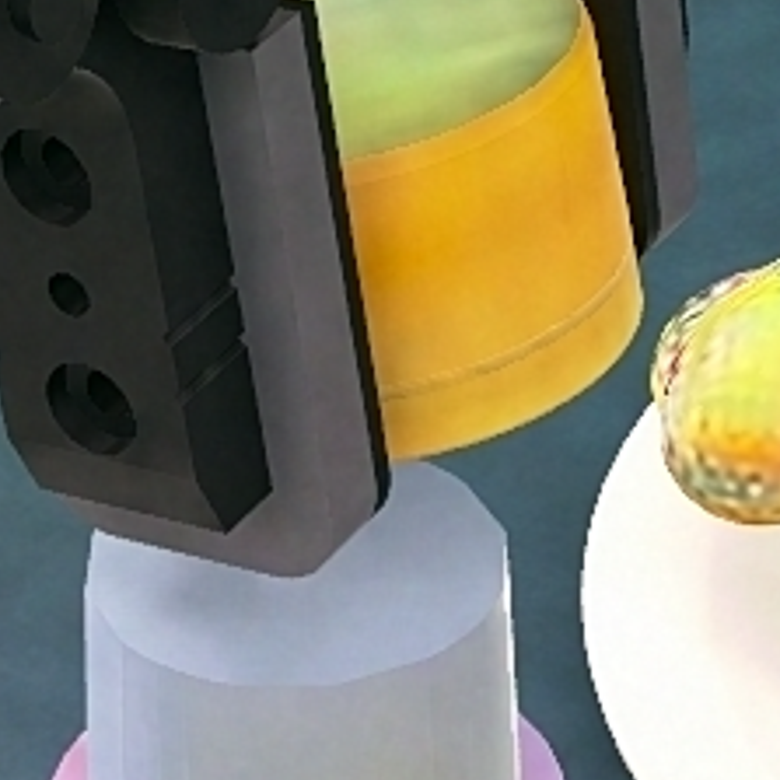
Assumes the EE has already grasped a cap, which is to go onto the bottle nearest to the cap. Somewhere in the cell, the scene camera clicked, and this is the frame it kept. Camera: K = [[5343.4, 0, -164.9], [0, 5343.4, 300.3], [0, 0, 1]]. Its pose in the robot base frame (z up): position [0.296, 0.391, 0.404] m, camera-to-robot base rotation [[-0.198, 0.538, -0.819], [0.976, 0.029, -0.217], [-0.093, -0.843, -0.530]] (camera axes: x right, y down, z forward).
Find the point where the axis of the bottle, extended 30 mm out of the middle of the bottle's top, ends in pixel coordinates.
x=272, y=154
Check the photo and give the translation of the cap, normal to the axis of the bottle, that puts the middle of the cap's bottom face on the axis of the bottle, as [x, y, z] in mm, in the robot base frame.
[11.9, -5.2, 0.0]
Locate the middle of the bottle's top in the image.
x=296, y=560
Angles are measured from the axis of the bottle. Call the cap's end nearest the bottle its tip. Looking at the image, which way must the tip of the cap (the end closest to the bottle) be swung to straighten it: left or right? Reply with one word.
left
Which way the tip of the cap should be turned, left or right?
It should be turned to the left.
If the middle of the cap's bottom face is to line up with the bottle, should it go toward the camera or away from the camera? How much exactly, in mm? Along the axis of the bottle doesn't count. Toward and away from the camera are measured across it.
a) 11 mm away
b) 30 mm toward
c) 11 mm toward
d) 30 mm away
c
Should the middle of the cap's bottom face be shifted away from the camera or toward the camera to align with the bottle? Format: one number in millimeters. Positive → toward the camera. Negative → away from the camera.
11
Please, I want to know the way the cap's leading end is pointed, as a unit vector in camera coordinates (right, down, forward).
[0.23, 0.87, 0.43]
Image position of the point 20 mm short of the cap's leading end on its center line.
x=335, y=64
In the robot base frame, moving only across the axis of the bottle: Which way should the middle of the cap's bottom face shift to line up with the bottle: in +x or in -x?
+x
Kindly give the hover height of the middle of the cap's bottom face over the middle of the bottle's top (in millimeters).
9 mm
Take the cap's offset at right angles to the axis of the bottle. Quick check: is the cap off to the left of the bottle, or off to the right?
It's off to the right.
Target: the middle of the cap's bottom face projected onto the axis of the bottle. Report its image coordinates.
x=289, y=443
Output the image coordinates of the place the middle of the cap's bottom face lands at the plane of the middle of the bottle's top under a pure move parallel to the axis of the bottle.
x=399, y=457
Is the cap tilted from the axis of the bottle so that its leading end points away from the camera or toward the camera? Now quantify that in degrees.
Toward, 5 deg
